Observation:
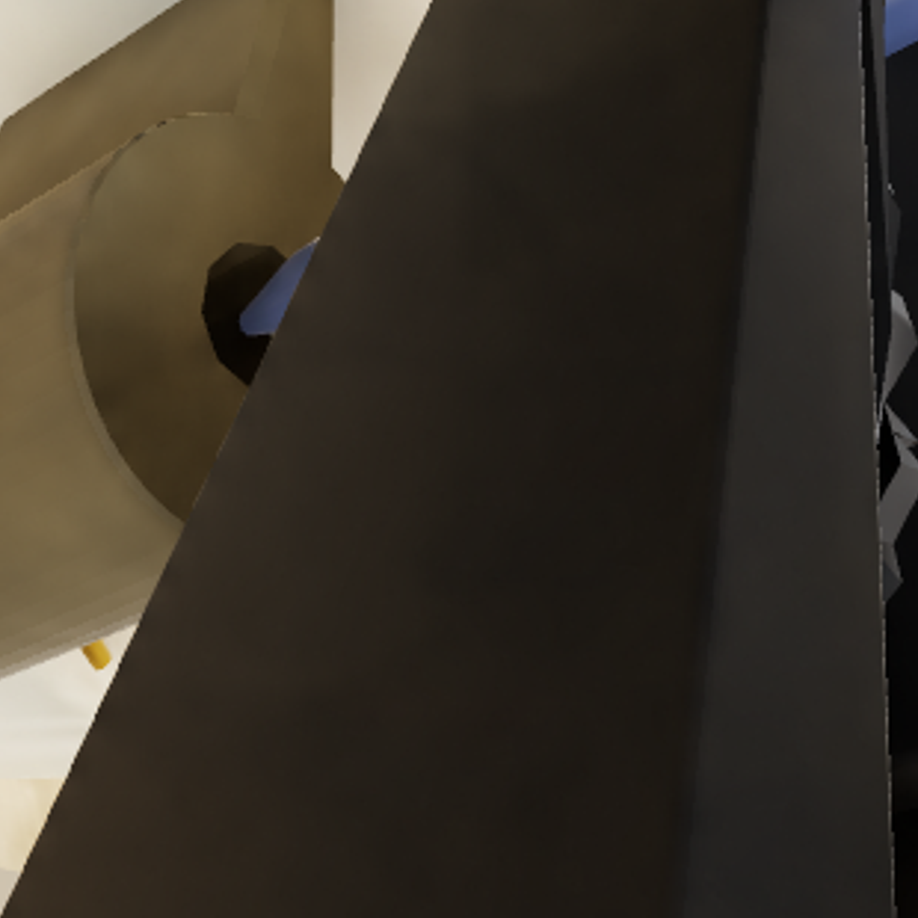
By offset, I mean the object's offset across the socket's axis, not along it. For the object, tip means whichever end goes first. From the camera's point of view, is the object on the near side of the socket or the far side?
The near side.
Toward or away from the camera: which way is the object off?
Toward the camera
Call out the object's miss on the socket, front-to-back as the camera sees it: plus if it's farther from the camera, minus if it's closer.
-3.7 mm
